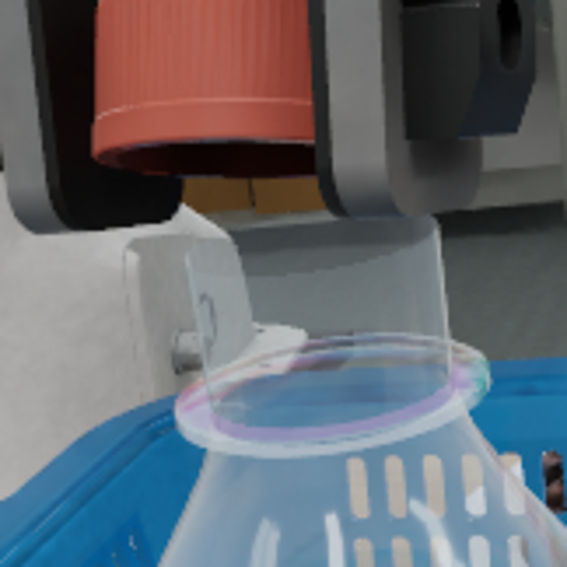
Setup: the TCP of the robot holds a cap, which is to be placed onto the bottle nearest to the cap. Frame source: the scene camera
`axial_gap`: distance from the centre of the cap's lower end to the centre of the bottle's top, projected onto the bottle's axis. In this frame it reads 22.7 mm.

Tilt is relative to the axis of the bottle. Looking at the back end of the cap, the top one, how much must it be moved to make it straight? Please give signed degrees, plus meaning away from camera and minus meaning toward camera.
-18°
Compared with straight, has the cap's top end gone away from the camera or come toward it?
Away
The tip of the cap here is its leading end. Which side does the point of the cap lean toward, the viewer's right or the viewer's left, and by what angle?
The viewer's left, 9°
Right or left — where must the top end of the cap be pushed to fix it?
It must be pushed to the left.
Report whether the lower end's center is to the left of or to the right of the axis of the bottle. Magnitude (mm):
5.3 mm left
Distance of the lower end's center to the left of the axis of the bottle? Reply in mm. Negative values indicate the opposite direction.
+5.3
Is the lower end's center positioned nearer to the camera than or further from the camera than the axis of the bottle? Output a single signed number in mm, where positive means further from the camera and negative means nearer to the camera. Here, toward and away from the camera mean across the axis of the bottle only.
+2.9
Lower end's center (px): (243, 160)
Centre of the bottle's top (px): (329, 382)
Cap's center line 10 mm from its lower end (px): (243, 54)
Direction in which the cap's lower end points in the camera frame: [-0.01, 1.00, 0.10]
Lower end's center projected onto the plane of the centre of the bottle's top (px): (277, 381)
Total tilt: 20°
